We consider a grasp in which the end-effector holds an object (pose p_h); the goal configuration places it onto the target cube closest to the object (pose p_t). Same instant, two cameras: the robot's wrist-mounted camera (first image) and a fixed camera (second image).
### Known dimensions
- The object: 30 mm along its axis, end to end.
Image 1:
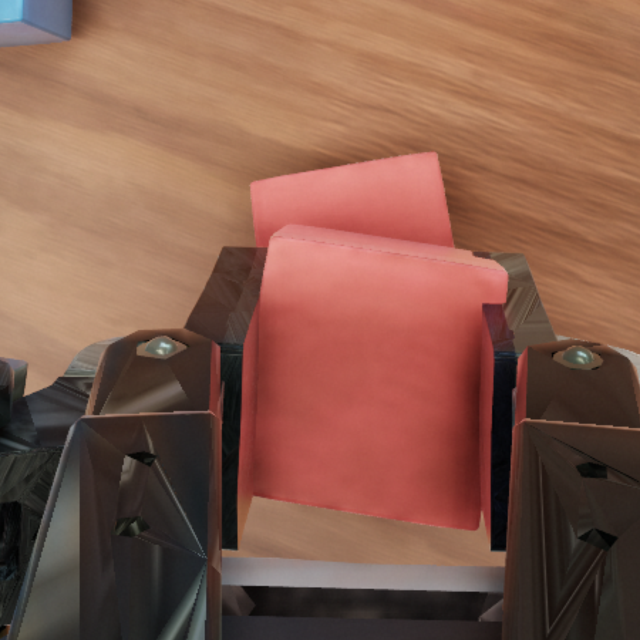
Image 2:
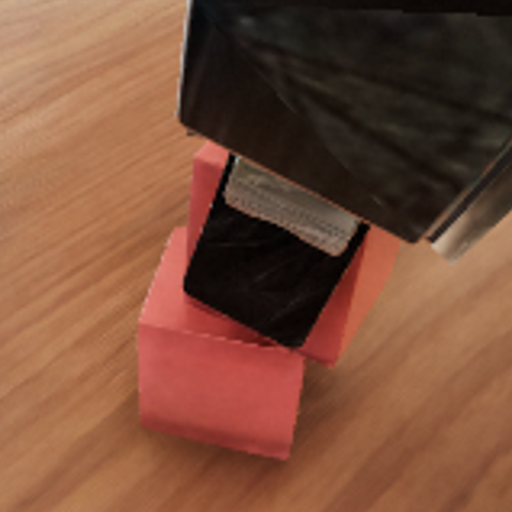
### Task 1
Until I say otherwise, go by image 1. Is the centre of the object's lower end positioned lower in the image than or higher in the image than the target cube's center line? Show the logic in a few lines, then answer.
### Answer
Leading end at (372, 341), target cube at (358, 269)
Gap along the axis ≈ 0.7 mm
Pushed straight on, it lands at (372, 340)
Its miss has a component of 71.1 px down in the image
Scale that way ≈ 7.41 px/mm
Offset = 71.1 / 7.41 = 9.6 mm
Answer: lower

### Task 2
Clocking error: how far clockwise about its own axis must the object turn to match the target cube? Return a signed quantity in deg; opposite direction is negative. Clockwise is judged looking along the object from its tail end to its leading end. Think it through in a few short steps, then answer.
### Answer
Across its leading end, its midline runs from (271, 325) to (473, 357)
Matched to the target cube, that would run from (270, 358) to (473, 324)
So it's rolled about 18° clockwise
Answer: -18

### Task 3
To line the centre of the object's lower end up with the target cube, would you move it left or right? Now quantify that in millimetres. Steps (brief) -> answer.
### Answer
Leading end at (372, 341), target cube at (358, 269)
Gap along the axis ≈ 0.7 mm
Pushed straight on, it lands at (372, 340)
Its miss has a component of 14.3 px right
Scale that way ≈ 6.95 px/mm
Offset = 14.3 / 6.95 = 2.1 mm
Answer: left, 2.1 mm

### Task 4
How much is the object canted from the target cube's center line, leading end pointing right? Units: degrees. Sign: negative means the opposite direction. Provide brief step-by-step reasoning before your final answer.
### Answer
Leading end at (372, 341)
30 mm back along its center line: (371, 384)
If it were straight, that would be at (368, 376)
The difference has a component of 2.9 px right
At about 8.58 px/mm, that's 2.9 / 8.58 = 0.3 mm
Its tail end leans asin(0.3 / 30) = 1° that way, so its leading end points left
Answer: -1

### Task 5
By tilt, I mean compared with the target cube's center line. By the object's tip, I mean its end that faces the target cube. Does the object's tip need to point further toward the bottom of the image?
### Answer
Yes

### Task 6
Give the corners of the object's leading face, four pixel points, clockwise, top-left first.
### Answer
(287, 221), (486, 252), (460, 467), (254, 433)

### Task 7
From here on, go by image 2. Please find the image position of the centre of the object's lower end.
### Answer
(289, 288)

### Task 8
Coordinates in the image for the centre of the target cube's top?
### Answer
(235, 283)

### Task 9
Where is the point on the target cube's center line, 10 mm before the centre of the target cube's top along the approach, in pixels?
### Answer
(239, 240)

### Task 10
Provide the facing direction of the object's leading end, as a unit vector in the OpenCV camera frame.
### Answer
[-0.05, 0.77, 0.64]

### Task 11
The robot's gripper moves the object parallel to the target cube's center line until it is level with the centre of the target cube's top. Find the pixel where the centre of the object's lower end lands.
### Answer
(289, 291)
